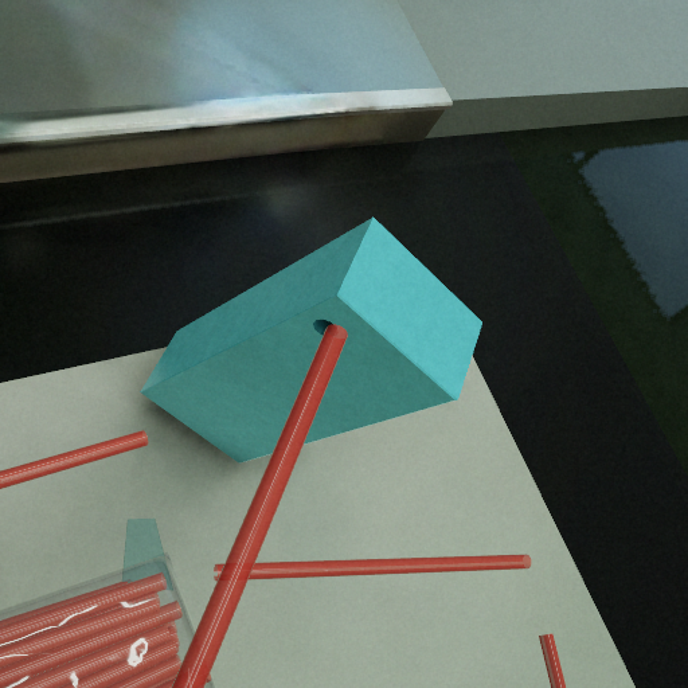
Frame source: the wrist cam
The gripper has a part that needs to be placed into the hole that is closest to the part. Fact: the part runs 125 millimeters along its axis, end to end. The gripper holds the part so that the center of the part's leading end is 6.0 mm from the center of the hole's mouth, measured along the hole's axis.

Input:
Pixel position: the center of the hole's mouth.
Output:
[325, 328]

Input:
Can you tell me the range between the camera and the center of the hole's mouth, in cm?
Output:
20.3 cm

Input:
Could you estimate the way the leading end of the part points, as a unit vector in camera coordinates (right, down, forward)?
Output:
[0.32, -0.77, 0.55]

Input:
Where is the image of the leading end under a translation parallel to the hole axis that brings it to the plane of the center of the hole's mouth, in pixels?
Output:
[345, 313]

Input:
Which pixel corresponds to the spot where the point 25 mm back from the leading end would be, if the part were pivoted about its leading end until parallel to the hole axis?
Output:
[299, 415]

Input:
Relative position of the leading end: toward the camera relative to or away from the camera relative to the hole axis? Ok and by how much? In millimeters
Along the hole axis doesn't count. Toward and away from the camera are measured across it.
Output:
9.4 mm toward

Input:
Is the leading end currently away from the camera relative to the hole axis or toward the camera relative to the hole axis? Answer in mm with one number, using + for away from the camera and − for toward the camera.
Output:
-9.4

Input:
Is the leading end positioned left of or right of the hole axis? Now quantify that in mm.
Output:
3.0 mm right

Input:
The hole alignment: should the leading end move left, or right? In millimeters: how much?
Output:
3.0 mm left

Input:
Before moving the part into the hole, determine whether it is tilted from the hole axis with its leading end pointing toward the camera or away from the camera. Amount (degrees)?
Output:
1° toward

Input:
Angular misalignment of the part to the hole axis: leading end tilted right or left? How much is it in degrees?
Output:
1° left
